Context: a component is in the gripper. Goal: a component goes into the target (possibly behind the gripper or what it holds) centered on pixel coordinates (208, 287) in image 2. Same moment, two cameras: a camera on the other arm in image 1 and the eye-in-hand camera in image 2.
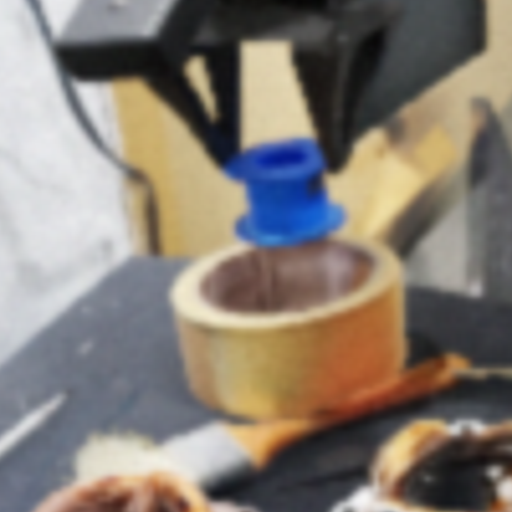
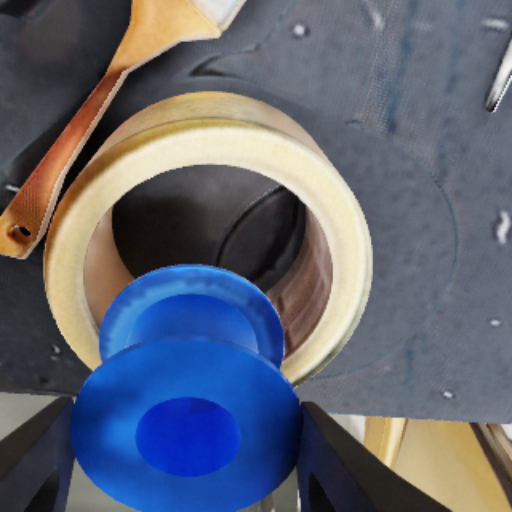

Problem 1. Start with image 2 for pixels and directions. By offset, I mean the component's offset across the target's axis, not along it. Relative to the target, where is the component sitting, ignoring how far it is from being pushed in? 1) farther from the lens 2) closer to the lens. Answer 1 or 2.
1

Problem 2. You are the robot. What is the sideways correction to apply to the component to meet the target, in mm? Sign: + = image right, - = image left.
+4.3 mm

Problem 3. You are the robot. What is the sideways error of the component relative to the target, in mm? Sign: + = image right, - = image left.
-4.3 mm
